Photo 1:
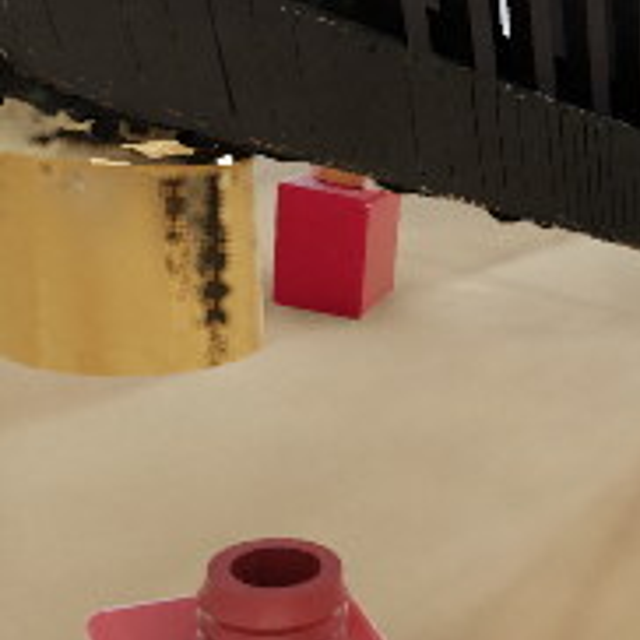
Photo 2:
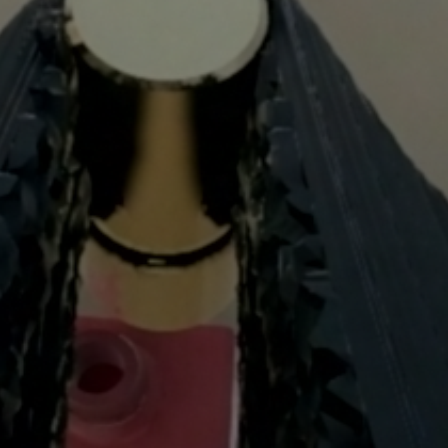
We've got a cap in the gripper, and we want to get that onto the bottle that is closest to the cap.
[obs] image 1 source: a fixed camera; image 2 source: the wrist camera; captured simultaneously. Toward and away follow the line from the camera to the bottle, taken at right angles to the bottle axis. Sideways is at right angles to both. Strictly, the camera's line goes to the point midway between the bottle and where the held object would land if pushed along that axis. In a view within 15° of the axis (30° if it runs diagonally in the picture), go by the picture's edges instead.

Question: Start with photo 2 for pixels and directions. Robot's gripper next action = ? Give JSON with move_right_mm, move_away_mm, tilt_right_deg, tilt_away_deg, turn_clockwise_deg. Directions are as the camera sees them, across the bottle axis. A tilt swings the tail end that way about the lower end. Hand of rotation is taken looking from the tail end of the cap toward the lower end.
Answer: {"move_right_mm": -10.5, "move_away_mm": -4.8, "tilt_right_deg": -4, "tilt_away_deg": -3, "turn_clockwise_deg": 0}
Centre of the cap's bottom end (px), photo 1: (136, 338)
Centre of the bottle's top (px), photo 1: (277, 566)
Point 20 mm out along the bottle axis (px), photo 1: (287, 348)
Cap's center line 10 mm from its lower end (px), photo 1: (122, 211)
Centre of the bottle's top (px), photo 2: (95, 367)
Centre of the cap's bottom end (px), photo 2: (163, 257)
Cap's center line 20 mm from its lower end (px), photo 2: (164, 164)
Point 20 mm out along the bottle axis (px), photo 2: (73, 313)
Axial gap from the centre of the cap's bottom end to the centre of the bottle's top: 17.8 mm
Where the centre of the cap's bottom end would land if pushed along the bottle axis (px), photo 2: (172, 311)
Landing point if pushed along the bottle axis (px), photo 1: (137, 535)
